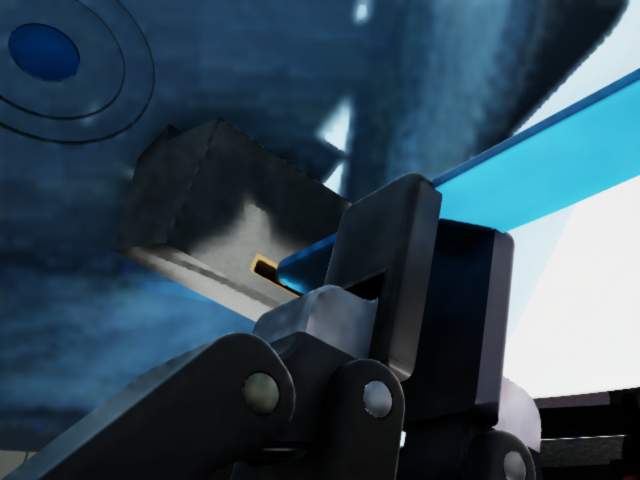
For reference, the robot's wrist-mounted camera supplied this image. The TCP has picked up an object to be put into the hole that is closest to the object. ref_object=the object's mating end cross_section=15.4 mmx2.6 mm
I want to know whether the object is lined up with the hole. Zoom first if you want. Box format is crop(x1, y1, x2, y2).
crop(190, 220, 370, 400)
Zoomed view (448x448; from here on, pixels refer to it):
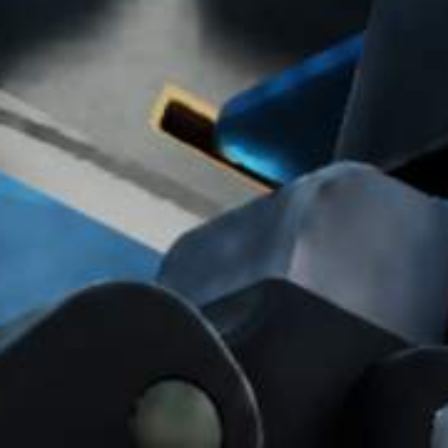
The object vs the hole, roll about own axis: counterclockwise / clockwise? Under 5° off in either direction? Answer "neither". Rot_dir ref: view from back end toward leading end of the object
neither
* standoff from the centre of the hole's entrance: 12.9 mm
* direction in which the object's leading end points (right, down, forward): [-0.57, 0.31, 0.76]
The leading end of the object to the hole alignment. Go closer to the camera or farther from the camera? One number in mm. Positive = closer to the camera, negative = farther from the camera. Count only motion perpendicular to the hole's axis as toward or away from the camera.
-5.2
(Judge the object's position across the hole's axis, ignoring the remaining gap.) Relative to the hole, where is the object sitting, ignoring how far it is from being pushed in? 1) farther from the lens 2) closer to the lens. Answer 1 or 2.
2
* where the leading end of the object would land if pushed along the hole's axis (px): [189, 163]
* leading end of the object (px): [257, 160]
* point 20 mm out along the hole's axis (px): [345, 139]
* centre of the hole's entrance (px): [232, 144]
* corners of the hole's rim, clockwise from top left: [173, 87], [304, 160], [289, 199], [157, 128]
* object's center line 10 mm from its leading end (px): [317, 131]
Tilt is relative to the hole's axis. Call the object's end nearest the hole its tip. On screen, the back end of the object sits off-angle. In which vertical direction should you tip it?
Down
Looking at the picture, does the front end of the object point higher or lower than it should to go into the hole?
lower
